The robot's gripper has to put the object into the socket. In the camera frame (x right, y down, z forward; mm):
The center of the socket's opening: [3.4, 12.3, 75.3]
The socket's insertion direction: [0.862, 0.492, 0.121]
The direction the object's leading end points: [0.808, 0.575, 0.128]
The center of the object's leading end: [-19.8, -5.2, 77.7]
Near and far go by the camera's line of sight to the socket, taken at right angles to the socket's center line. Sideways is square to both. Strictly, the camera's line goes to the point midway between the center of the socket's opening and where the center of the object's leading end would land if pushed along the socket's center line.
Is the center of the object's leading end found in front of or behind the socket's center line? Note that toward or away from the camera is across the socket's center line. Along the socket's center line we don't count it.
Behind
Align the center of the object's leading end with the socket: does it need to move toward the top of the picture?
No
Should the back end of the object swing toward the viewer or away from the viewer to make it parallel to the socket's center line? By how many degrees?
0.9° away
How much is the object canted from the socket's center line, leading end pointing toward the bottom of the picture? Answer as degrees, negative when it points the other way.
5.6
